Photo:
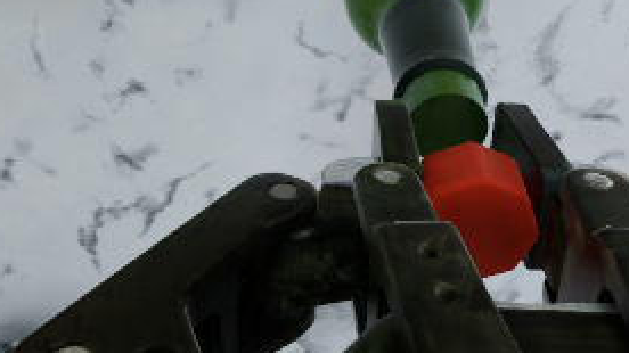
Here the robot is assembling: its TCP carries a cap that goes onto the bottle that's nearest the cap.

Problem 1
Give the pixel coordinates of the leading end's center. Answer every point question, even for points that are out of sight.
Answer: (463, 193)
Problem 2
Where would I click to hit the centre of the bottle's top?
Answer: (446, 129)
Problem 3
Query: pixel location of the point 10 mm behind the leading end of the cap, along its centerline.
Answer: (472, 221)
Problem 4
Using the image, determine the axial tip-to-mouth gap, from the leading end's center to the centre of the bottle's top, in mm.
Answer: 27.0 mm
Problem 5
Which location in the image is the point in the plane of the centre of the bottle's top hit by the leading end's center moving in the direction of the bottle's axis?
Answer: (446, 122)
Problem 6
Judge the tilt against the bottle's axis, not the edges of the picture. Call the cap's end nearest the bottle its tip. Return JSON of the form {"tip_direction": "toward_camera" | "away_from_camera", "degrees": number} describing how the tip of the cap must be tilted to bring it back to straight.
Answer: {"tip_direction": "toward_camera", "degrees": 5}
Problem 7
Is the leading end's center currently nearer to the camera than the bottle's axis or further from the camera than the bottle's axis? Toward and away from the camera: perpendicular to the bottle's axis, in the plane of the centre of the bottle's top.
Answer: nearer
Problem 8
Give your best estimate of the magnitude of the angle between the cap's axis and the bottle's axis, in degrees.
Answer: 6 degrees
